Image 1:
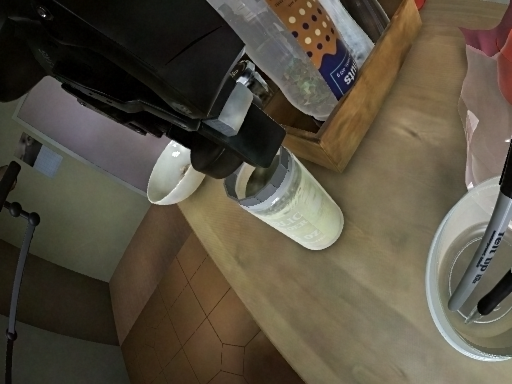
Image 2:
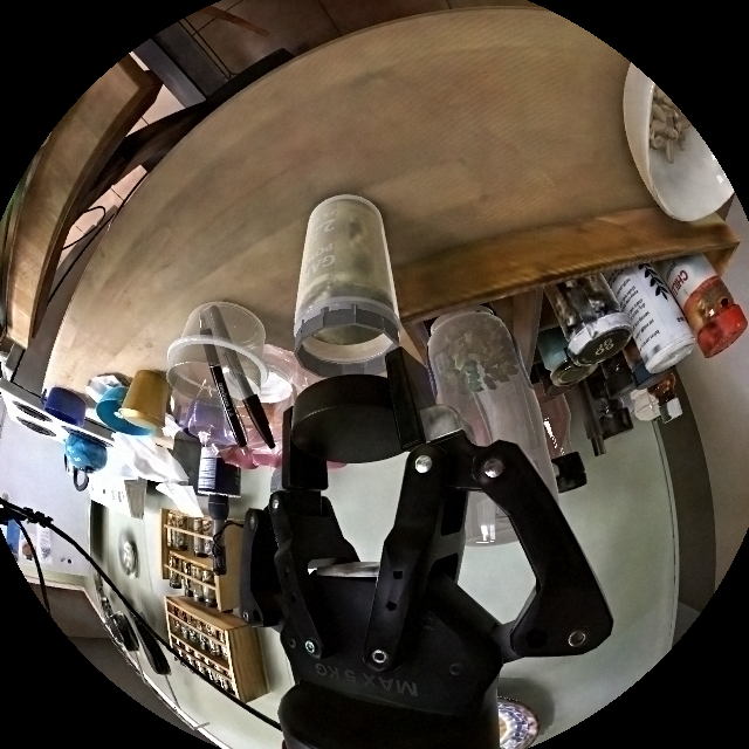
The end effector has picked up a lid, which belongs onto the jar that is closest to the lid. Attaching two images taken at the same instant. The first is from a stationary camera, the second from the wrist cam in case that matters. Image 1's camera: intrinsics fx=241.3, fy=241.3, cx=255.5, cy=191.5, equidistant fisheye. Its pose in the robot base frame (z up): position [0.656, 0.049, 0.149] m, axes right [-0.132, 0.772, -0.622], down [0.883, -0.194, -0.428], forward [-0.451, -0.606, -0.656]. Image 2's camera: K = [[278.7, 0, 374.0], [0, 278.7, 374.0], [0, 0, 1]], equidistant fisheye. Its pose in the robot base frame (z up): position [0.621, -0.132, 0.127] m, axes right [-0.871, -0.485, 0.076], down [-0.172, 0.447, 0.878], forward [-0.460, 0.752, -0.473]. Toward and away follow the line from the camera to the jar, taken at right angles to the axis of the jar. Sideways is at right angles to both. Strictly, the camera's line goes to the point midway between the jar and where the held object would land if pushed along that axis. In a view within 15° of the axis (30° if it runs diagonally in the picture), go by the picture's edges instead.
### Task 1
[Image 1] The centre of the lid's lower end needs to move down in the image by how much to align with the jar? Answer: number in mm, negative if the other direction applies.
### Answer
8
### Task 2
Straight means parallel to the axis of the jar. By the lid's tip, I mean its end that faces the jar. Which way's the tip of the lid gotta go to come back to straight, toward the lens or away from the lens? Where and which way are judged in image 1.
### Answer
Away
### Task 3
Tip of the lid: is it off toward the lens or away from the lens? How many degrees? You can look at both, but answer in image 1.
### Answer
Toward the lens, 3°
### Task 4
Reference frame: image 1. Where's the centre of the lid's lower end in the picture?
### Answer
[232, 135]
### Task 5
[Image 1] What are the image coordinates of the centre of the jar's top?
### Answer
[250, 166]
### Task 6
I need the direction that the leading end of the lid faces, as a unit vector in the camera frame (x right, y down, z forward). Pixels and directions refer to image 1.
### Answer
[0.75, 0.30, 0.59]
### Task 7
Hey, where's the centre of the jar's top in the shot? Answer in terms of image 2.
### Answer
[347, 356]
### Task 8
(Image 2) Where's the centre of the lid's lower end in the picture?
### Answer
[355, 412]
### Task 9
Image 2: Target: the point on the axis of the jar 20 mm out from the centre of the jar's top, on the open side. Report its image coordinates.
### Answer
[349, 399]
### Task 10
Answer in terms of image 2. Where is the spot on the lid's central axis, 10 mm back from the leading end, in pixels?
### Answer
[356, 433]
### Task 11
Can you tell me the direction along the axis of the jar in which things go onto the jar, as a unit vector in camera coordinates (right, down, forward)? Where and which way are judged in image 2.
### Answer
[-0.08, -0.88, 0.47]
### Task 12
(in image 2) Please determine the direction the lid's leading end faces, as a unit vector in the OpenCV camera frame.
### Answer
[-0.06, -0.78, 0.63]
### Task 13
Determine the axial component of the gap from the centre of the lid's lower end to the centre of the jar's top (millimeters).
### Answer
23
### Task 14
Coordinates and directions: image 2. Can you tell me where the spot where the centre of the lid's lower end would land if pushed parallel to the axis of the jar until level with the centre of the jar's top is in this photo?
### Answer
[353, 364]
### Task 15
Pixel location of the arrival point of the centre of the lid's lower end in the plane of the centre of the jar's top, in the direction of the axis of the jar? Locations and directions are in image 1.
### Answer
[258, 157]
